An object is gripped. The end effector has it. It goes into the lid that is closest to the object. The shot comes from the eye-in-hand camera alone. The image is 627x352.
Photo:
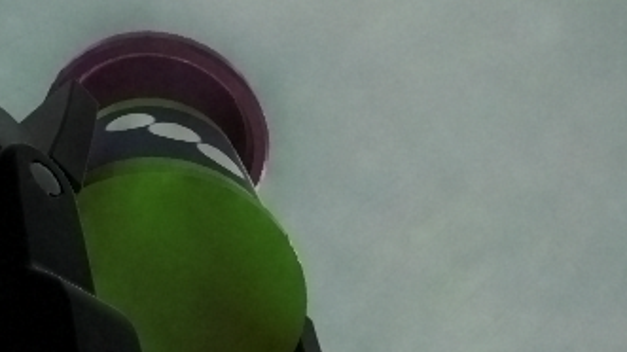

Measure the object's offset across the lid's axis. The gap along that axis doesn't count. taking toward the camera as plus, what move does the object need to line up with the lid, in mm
+4.5 mm

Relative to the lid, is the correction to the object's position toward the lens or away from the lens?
Toward the lens

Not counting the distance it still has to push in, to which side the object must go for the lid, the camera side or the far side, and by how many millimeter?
To the camera side, 4.5 mm.

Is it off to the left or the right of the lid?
right

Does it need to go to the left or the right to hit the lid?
left

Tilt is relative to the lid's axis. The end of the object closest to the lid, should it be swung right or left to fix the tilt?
It should be swung right.

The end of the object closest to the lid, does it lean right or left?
It leans left.

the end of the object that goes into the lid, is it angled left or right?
left
